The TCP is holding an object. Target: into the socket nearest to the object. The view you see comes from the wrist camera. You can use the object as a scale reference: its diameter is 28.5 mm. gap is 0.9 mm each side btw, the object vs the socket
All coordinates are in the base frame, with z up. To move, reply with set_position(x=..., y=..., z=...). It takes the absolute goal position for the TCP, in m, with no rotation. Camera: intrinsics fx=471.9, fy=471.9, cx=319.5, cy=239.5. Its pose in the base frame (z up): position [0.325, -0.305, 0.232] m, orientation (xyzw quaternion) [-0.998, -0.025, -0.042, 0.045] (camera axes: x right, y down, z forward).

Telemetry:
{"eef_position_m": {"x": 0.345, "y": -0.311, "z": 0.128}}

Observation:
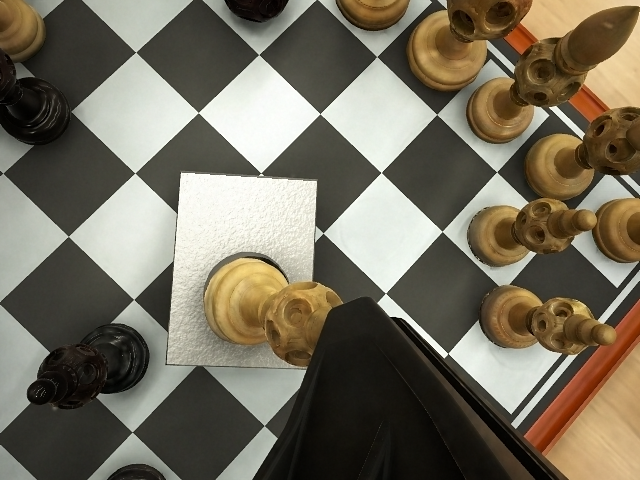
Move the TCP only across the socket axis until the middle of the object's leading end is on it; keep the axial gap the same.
set_position(x=0.345, y=-0.309, z=0.128)
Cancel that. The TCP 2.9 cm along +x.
set_position(x=0.374, y=-0.311, z=0.128)
